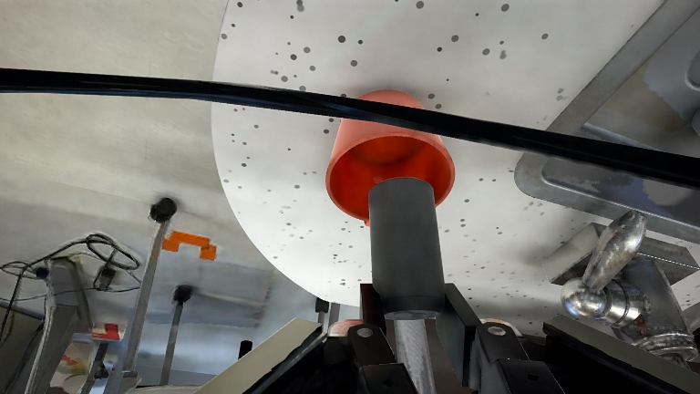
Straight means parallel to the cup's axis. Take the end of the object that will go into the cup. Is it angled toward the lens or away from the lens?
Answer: Toward the lens
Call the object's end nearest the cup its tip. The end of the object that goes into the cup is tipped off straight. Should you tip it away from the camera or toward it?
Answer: away
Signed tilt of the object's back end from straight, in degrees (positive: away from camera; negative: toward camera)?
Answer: +16°
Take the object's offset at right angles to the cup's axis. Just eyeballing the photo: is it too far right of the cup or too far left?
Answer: It's too far right.
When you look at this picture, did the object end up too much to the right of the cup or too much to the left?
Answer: right
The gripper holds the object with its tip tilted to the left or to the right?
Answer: The tip is tilted to the right.
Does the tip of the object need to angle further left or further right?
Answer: Further left
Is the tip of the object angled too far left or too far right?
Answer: Too far right
